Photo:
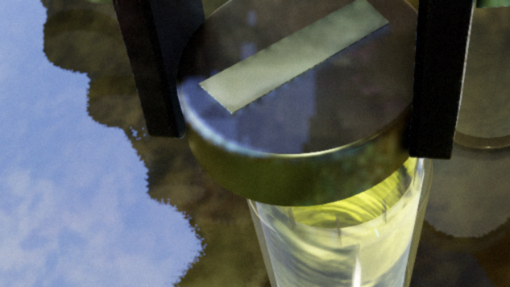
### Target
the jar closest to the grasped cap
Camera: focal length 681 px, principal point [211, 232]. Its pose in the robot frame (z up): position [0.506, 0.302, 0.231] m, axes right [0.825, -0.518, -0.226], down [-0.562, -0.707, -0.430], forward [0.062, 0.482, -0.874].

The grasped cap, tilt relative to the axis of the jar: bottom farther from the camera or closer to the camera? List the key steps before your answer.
Bottom at [303, 108]
10 mm back along its center line: [299, 69]
If it were straight, that would be at [297, 74]
The difference has a component of 4.8 px farther from the camera
At about 4.48 px/mm, that's 4.8 / 4.48 = 1.1 mm
Its top leans asin(1.1 / 10) = 6° that way, so its bottom points closer to the camera
So: Closer

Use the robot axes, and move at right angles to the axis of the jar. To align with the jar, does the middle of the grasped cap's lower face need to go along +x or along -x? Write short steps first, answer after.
Move right ≈ 4.7 mm, along [0.88, -0.48, 0.00]
Move farther from the camera ≈ 3.7 mm, along [0.48, 0.88, 0.00]
x: 4.7 × 0.88 + 3.7 × 0.48 = 5.9 mm
So: +x

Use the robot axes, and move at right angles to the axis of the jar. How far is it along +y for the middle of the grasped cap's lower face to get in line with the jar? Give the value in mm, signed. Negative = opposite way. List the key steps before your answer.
Move right ≈ 4.7 mm, along [0.88, -0.48, 0.00]
Move farther from the camera ≈ 3.7 mm, along [0.48, 0.88, 0.00]
y: 4.7 × -0.48 + 3.7 × 0.88 = 1.0 mm
So: 1.0

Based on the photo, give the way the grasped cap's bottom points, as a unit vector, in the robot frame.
[-0.08, -0.08, -0.99]

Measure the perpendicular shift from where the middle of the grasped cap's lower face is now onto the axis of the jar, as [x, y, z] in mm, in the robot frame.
[5.8, 0.9, 0.0]

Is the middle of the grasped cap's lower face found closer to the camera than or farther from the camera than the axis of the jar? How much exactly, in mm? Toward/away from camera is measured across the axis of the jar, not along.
Closer, 3.7 mm

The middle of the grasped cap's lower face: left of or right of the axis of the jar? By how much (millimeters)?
Left, 4.7 mm

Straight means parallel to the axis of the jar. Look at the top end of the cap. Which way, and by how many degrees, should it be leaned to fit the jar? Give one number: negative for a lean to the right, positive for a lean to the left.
+2°

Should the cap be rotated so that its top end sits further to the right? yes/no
no

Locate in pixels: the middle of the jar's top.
[332, 136]

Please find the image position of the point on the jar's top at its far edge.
[320, 63]

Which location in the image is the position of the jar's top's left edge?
[240, 152]

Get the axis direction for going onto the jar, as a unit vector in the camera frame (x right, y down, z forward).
[0.23, 0.43, 0.87]

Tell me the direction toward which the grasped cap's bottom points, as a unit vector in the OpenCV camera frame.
[0.20, 0.53, 0.83]

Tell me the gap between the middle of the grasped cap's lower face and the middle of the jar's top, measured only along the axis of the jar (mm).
16.6 mm

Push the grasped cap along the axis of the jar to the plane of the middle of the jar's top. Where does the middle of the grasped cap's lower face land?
[312, 154]
